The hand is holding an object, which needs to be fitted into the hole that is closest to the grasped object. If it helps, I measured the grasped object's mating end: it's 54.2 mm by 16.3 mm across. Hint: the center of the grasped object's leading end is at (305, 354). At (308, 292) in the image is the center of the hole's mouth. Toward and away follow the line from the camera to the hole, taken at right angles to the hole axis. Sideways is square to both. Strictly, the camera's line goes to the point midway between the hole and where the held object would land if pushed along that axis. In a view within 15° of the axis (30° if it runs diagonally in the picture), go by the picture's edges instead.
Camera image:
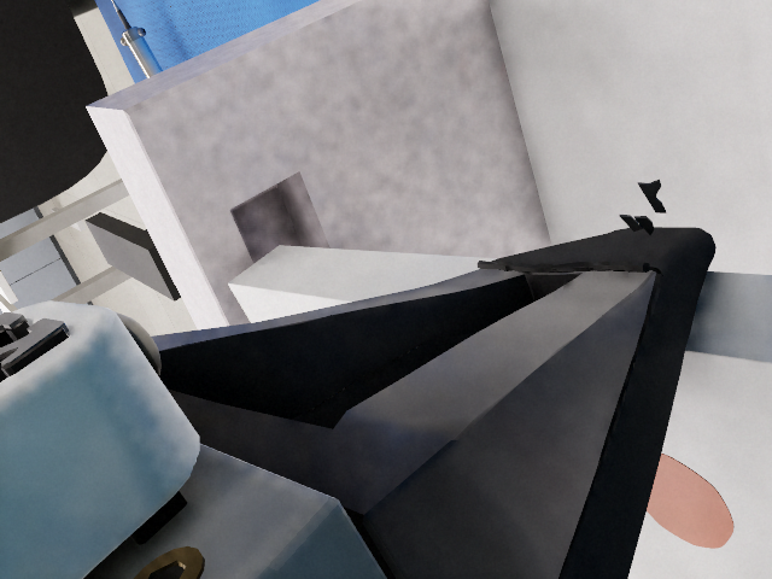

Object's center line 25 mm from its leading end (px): (365, 369)
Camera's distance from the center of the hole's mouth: 21.3 cm
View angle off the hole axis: 32.5°
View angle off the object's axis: 32.9°
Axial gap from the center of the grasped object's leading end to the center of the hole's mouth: 7.6 mm
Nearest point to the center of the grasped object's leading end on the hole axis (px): (323, 299)
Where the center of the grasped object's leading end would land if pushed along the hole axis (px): (291, 346)

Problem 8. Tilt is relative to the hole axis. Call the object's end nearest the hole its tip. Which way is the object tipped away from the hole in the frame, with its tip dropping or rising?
dropping

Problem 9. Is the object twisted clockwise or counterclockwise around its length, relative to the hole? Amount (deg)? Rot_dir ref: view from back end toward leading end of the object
3.8° counterclockwise
